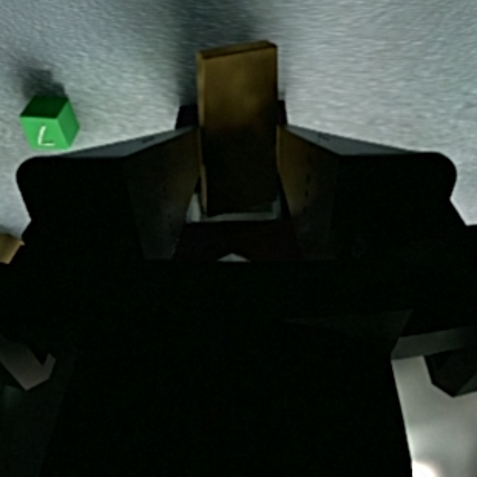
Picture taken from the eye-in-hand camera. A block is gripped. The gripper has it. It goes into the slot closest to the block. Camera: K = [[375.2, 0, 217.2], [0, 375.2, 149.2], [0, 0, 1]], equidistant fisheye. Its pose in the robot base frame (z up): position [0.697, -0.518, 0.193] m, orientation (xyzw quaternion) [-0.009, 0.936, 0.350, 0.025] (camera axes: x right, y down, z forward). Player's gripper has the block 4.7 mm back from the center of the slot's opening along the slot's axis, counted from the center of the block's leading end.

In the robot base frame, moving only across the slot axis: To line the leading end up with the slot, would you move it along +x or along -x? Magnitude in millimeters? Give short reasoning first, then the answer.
Move right ≈ -2.5 mm, along [-0.99, -0.11, -0.11]
Move to the far side ≈ 2.9 mm, along [0.11, 0.01, -0.99]
x: -2.5 × -0.99 + 2.9 × 0.11 = 2.8 mm
Answer: +x, 2.8 mm
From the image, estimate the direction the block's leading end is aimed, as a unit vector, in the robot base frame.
[-0.09, 0.97, 0.21]
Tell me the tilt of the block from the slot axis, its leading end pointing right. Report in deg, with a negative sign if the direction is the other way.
-2
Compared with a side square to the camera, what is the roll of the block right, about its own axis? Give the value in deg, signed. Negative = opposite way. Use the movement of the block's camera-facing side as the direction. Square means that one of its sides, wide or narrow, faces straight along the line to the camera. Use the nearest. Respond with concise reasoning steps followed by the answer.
Across its leading end, its midline runs from [204, 211] to [272, 195]
Square to the camera, that would run from [203, 205] to [274, 200]
So it's rolled about 15° right
Answer: 15
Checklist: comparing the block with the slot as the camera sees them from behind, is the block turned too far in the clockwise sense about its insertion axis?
No
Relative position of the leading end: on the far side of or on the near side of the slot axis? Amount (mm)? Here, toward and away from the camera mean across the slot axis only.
near side, 2.9 mm
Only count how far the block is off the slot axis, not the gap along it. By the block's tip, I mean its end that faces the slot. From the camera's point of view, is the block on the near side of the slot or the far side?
The near side.
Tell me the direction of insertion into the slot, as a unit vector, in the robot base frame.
[-0.11, 0.99, 0.00]
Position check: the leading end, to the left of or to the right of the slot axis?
right
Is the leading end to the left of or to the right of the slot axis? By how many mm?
right, 2.5 mm
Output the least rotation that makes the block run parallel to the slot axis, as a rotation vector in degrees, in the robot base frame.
[-12, -1, 1]
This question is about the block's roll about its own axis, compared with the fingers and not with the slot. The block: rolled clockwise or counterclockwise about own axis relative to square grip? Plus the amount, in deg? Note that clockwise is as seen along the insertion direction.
counterclockwise, 19°
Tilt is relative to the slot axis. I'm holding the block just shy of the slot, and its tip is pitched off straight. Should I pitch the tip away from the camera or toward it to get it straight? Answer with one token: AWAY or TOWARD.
AWAY
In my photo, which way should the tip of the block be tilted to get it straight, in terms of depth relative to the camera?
Away from the camera
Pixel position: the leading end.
[239, 203]
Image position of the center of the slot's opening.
[233, 206]
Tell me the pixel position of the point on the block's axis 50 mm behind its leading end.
[231, 94]
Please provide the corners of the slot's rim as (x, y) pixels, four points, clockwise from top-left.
[195, 193], [274, 190], [275, 219], [191, 221]
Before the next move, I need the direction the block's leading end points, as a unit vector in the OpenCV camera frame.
[0.08, 0.87, 0.48]
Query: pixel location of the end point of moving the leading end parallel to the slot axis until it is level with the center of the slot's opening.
[239, 210]
